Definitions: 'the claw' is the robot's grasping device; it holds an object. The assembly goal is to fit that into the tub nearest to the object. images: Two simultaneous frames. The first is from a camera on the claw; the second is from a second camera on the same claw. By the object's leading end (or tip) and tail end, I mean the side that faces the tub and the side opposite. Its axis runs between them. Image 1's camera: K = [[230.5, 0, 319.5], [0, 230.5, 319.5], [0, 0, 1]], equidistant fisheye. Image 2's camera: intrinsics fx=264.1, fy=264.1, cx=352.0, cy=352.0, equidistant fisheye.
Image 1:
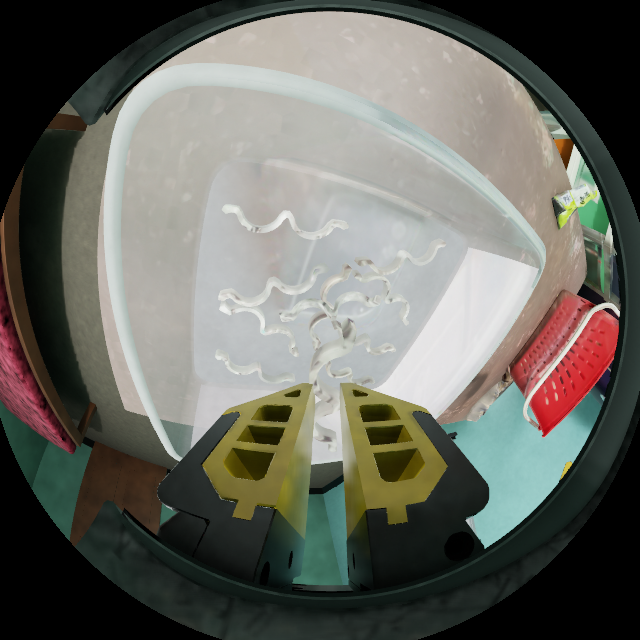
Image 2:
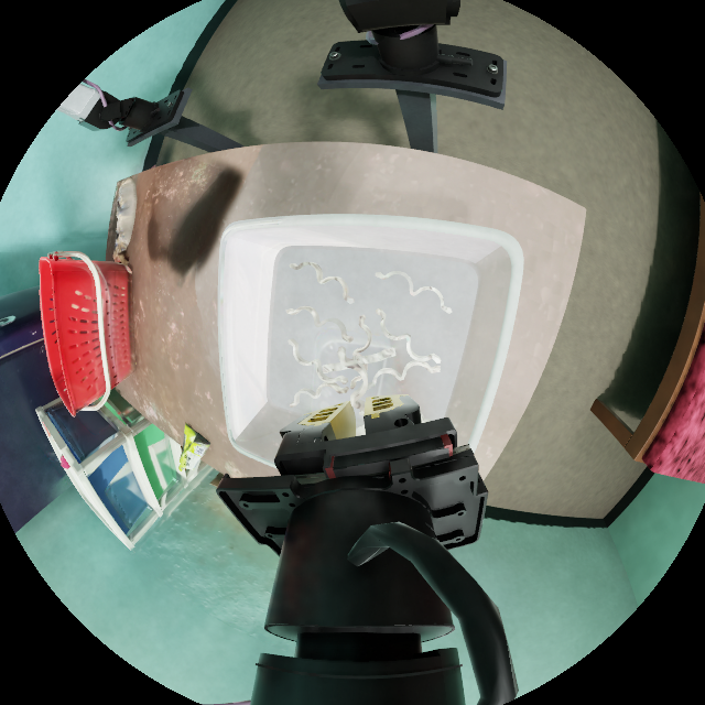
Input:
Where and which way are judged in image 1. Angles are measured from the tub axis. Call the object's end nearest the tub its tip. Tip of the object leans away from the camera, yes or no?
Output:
Yes
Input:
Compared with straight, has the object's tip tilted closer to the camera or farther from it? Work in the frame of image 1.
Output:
Farther from the camera.
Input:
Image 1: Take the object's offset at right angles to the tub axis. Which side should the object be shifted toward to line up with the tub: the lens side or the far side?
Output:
the far side
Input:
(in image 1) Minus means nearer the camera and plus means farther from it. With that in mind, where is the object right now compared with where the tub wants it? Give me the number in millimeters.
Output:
-17.8 mm
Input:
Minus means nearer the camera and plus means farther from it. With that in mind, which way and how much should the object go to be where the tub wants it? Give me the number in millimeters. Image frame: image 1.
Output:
+17.8 mm
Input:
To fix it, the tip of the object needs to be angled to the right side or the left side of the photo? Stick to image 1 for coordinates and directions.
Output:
It needs to be angled to the left side.
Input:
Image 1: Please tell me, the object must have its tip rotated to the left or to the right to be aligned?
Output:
To the left.
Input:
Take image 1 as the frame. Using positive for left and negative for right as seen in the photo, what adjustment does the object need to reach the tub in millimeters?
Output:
-18.0 mm
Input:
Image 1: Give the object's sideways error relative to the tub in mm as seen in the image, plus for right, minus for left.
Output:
-18.0 mm
